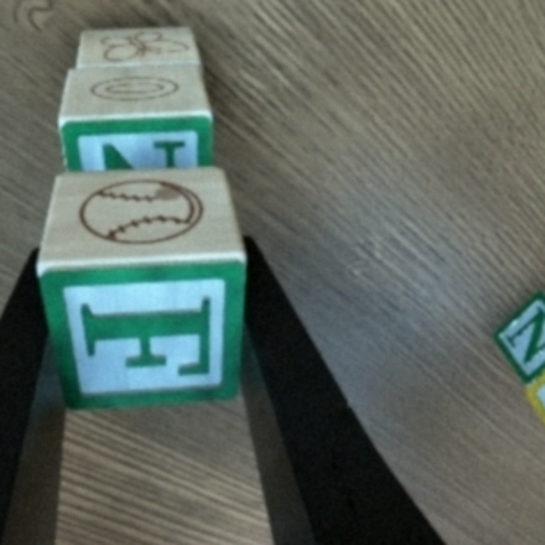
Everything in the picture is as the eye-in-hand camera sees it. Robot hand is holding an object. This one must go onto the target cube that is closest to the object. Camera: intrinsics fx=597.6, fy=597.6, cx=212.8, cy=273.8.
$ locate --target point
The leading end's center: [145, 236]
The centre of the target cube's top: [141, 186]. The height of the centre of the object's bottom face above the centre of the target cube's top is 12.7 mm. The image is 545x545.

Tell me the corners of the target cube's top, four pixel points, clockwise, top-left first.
[58, 123], [211, 116], [211, 239], [79, 247]

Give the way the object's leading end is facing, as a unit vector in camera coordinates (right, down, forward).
[-0.10, -0.60, 0.79]

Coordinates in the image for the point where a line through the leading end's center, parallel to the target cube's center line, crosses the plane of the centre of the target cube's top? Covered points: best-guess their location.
[143, 201]

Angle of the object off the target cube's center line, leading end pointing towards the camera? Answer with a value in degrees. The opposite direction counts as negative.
-1

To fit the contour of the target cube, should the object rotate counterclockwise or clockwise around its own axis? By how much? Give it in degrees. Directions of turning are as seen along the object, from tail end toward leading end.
1 deg counterclockwise

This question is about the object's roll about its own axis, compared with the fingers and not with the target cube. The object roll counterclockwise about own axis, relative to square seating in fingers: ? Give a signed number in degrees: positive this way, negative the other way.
-1

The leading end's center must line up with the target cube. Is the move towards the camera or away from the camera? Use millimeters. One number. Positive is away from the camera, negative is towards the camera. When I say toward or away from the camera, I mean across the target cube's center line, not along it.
-3.7

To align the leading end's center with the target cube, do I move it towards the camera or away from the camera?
towards
